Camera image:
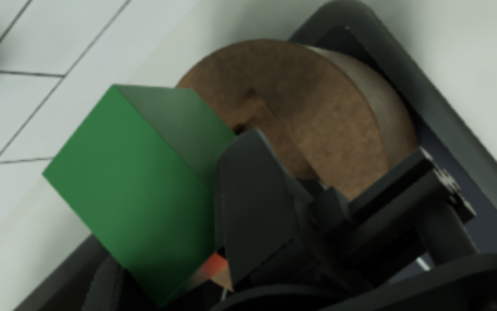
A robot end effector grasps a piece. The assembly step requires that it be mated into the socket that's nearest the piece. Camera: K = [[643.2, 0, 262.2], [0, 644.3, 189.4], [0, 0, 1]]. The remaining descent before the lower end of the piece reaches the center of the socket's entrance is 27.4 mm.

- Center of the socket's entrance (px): (258,172)
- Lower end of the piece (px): (210,178)
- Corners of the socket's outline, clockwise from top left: (188,147), (252,86), (336,200), (265,256)
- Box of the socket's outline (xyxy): [188, 86, 336, 256]
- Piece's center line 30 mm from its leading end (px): (152,193)
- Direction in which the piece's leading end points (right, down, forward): [0.33, -0.12, 0.94]
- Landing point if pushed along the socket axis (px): (257,168)
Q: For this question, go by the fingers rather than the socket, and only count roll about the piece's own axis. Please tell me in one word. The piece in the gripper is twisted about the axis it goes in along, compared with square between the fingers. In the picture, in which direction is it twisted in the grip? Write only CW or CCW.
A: CCW
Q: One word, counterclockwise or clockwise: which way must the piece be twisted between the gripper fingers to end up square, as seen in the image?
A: clockwise
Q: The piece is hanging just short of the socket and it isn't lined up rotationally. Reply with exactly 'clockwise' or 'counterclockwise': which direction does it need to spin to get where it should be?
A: clockwise
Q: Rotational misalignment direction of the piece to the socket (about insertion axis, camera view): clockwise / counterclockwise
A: counterclockwise
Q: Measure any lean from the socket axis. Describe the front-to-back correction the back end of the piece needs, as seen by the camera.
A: Leaning away from the camera
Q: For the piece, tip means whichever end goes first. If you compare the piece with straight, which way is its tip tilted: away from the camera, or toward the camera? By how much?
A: Away from the camera, 6 degrees
